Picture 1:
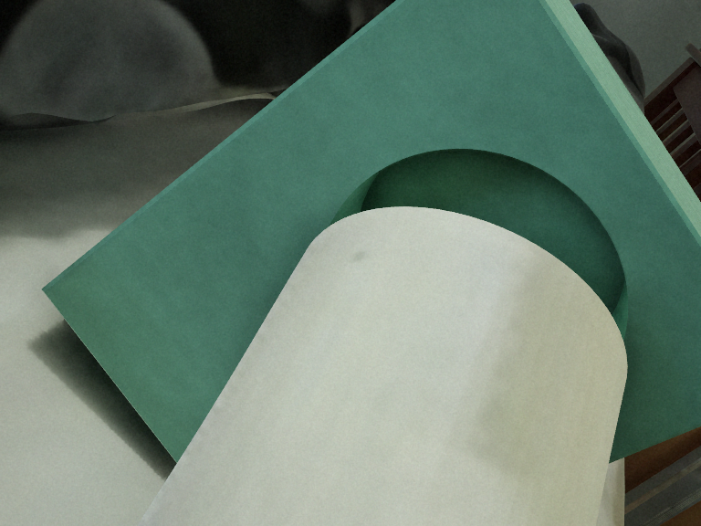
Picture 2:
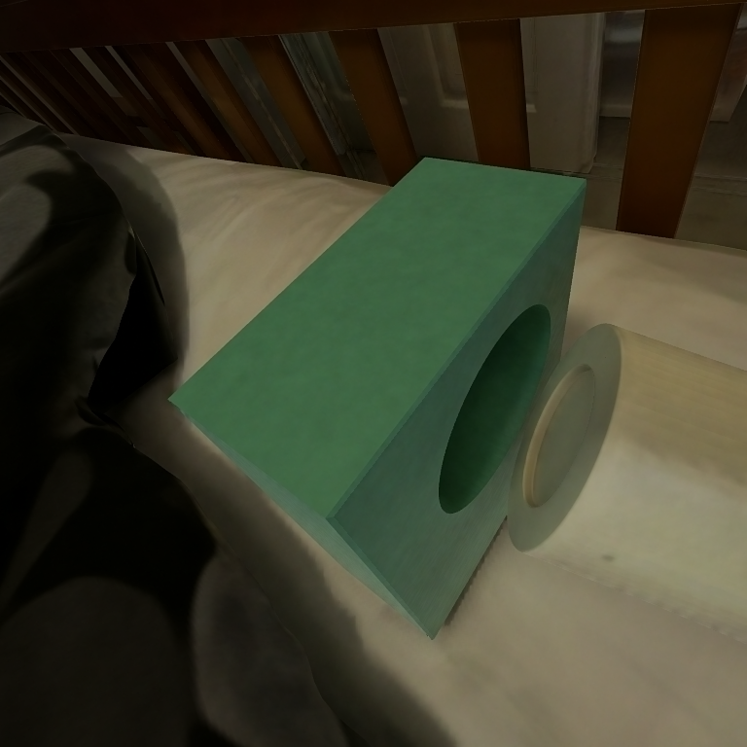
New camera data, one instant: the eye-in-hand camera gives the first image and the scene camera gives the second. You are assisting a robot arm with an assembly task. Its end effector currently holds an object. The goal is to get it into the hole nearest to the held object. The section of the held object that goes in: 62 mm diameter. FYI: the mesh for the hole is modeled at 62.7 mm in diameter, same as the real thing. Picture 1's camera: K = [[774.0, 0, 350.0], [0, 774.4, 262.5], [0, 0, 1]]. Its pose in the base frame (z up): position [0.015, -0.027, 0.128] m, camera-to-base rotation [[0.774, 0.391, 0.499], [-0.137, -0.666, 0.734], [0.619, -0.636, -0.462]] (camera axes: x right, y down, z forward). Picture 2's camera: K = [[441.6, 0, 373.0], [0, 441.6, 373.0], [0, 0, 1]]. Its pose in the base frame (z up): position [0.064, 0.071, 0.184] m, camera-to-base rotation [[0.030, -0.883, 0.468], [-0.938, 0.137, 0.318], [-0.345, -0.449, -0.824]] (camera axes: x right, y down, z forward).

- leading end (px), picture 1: (452, 335)
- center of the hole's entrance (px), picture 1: (463, 302)
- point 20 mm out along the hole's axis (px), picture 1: (443, 345)
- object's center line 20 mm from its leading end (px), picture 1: (415, 423)
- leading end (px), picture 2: (553, 434)
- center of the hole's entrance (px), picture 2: (500, 412)
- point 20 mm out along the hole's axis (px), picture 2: (572, 444)
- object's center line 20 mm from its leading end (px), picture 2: (629, 462)
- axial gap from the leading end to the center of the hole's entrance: 15 mm
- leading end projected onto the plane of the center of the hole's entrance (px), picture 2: (501, 410)
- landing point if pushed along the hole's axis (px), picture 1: (466, 303)

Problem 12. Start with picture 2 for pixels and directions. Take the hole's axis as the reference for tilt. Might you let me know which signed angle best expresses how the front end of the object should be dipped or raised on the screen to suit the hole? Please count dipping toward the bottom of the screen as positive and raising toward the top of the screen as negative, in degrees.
-3°

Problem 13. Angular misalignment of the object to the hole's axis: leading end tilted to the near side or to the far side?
near side

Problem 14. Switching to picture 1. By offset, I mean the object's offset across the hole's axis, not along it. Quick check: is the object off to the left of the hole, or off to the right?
It's off to the right.

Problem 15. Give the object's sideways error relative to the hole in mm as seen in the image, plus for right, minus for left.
+1 mm
